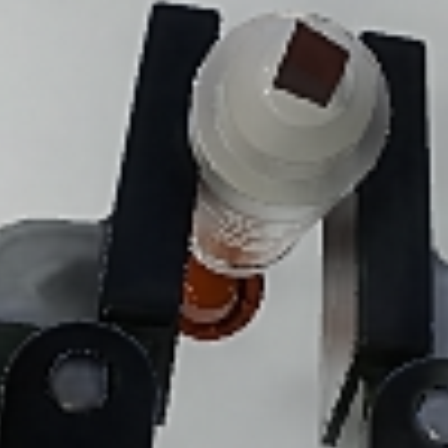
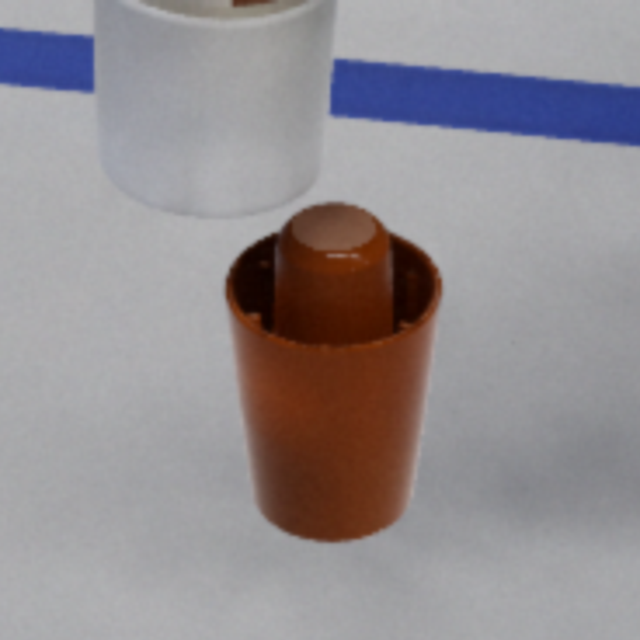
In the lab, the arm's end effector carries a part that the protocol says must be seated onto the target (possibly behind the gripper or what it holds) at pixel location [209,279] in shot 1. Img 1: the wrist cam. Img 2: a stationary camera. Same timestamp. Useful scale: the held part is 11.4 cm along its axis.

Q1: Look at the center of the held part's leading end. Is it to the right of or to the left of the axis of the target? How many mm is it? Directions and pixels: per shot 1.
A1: 4.0 mm right
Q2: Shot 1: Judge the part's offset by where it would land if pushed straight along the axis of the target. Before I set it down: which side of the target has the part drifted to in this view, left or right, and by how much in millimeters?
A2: Right, 4.0 millimeters
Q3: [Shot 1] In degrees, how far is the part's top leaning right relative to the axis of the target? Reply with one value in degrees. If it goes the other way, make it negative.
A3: -1
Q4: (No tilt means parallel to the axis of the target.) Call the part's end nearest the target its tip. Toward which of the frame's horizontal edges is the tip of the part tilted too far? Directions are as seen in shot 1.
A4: Toward the top edge
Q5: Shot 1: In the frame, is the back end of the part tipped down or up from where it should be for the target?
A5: down
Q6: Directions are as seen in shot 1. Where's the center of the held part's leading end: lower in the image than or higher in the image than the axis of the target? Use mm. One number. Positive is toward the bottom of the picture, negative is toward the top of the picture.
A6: -9.0
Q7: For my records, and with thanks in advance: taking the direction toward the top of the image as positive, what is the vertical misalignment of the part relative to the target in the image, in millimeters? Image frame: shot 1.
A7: +9.0 mm
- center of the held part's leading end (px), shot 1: (238,217)
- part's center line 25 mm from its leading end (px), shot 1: (248,198)
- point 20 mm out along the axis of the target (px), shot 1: (216,262)
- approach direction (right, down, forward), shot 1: [-0.15, 0.35, 0.92]
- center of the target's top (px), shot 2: (333,227)
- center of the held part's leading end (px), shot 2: (210,155)
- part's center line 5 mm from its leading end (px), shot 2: (212,98)
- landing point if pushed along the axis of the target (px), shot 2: (213,216)
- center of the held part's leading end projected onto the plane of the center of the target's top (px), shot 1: (236,223)
